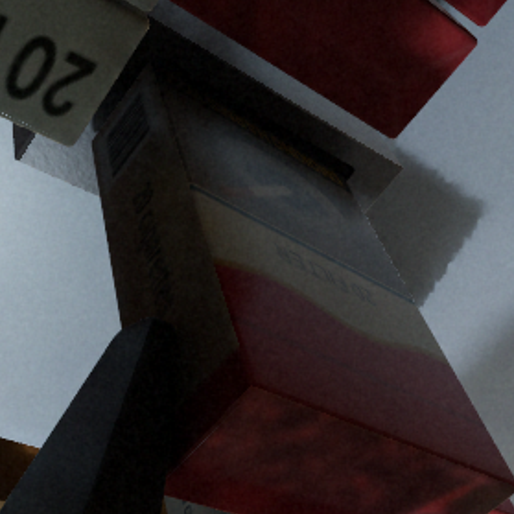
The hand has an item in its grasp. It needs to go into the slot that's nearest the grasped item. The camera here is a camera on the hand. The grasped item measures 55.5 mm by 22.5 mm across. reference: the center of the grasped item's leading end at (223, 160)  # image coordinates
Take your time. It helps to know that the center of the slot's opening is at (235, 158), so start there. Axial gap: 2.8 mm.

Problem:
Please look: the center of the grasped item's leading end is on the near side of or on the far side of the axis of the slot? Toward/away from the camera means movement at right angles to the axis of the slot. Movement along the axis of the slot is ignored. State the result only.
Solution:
Near side

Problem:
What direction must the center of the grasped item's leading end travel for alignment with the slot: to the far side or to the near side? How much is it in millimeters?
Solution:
3 mm to the far side

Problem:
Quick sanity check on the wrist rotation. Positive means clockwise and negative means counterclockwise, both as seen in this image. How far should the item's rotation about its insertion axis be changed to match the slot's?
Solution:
-2°

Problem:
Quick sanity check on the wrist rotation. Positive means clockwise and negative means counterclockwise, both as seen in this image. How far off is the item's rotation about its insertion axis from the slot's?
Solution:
2°

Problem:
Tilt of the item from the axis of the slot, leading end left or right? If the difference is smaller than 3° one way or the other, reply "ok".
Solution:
ok

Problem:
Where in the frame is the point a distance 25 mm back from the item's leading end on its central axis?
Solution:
(249, 227)

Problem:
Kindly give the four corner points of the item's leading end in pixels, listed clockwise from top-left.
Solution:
(149, 57), (344, 176), (283, 243), (88, 142)

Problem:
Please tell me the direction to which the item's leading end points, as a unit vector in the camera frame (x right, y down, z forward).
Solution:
[-0.21, -0.63, 0.75]

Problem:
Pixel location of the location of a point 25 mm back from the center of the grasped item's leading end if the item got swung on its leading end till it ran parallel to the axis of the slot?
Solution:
(252, 226)

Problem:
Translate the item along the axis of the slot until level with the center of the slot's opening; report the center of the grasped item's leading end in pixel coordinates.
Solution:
(220, 153)
